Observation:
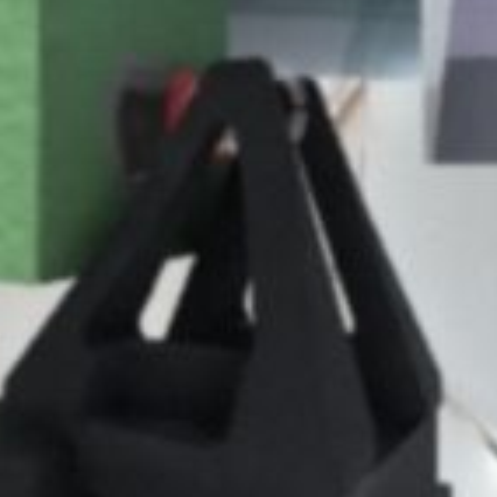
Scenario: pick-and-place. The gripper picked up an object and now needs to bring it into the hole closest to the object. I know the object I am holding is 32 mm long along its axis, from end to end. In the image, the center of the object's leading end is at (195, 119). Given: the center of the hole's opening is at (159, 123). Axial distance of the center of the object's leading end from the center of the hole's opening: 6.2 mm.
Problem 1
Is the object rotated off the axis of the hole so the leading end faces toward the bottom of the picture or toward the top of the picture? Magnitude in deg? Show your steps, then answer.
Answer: Leading end at (195, 119)
30 mm back along its center line: (295, 107)
If it were straight, that would be at (295, 107)
The difference has a component of 0.3 px toward the top of the picture
At about 4.58 px/mm, that's 0.3 / 4.58 = 0.1 mm
Its rear end leans asin(0.1 / 30) = 0° that way
Answer: 0°

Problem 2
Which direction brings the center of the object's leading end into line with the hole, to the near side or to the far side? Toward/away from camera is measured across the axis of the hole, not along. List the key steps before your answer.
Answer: Leading end at (195, 119), hole at (159, 123)
Gap along the axis ≈ 6.2 mm
Pushed straight in, it lands at (177, 122)
Its miss has a component of 18.4 px to the far side
Scale that way ≈ 2.99 px/mm
Offset = 18.4 / 2.99 = 6.2 mm
Answer: near side
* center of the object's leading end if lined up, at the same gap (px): (177, 121)
